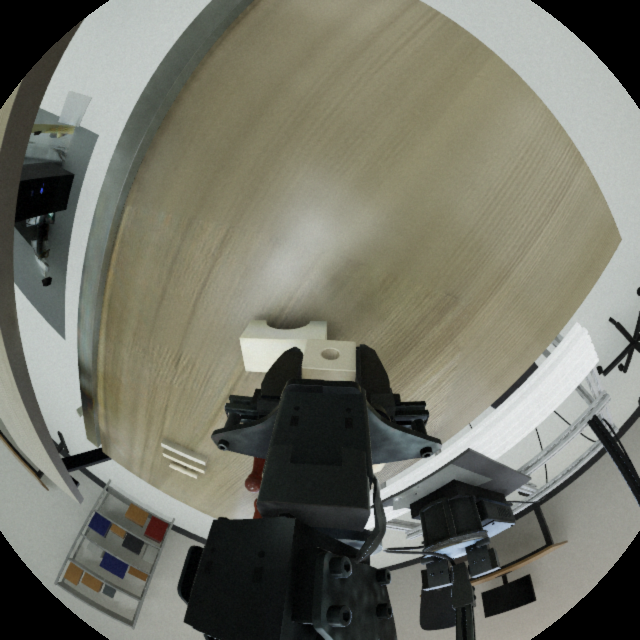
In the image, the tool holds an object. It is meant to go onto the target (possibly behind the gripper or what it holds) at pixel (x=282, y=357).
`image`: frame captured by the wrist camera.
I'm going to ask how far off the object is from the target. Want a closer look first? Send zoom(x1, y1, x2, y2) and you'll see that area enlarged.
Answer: zoom(130, 190, 480, 540)
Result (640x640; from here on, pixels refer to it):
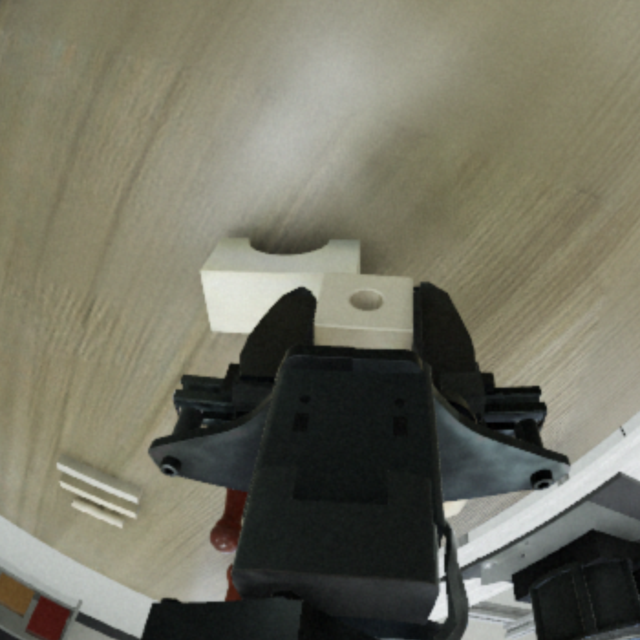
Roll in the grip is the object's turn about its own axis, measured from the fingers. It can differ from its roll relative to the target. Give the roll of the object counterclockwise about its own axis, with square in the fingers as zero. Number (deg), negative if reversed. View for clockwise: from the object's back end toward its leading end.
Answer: -2.5
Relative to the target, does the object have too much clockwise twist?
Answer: Yes.
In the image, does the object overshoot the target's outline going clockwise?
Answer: Yes.
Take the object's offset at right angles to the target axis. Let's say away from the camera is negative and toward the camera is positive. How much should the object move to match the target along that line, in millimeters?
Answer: -16 mm
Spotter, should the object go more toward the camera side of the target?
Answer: No
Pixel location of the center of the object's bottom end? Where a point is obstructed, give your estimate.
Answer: (365, 306)
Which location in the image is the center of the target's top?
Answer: (278, 305)
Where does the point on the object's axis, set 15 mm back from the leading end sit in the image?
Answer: (364, 334)
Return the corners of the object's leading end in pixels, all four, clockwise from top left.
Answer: (322, 270), (413, 275), (404, 339), (322, 334)
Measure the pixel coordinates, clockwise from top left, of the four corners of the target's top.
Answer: (199, 270), (357, 275), (357, 338), (211, 331)
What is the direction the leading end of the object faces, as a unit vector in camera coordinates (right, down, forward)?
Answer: [0.07, -0.48, 0.87]
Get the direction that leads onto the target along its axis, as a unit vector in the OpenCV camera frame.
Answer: [0.07, -0.43, 0.90]
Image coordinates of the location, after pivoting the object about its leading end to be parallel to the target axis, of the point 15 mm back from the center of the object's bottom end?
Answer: (364, 332)
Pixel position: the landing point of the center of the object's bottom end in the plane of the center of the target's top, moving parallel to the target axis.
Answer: (367, 290)
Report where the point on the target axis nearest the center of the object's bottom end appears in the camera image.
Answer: (273, 322)
